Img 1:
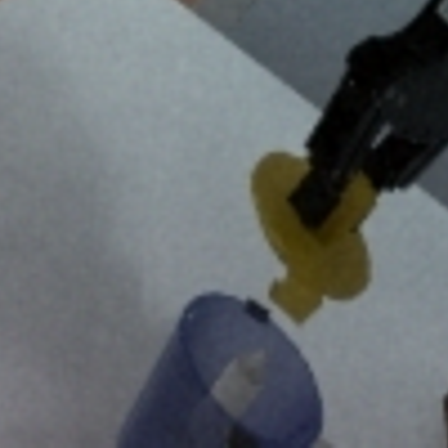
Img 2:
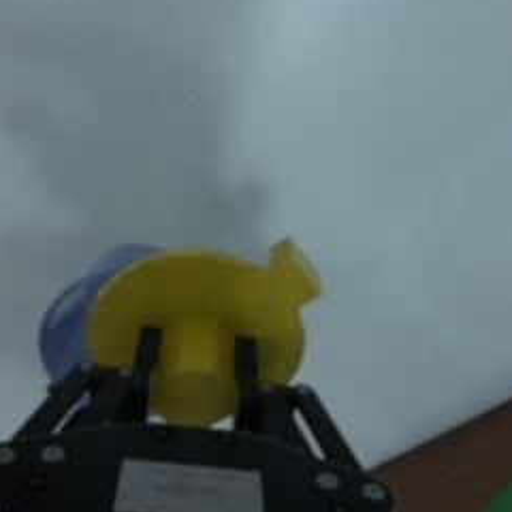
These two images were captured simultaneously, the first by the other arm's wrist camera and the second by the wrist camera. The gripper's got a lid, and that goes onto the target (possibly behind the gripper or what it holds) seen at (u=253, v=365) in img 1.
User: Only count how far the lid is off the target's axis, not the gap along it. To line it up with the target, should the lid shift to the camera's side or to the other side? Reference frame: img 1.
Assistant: the camera's side
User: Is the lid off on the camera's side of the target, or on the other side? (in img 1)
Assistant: the other side
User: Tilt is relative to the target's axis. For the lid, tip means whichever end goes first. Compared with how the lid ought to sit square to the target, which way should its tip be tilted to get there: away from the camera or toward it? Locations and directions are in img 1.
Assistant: Toward it
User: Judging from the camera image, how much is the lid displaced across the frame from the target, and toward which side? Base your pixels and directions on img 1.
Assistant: 17.8 mm toward the left
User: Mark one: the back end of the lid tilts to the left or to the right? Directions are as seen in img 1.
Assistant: right
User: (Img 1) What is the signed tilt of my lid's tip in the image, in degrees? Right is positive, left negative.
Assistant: -9°
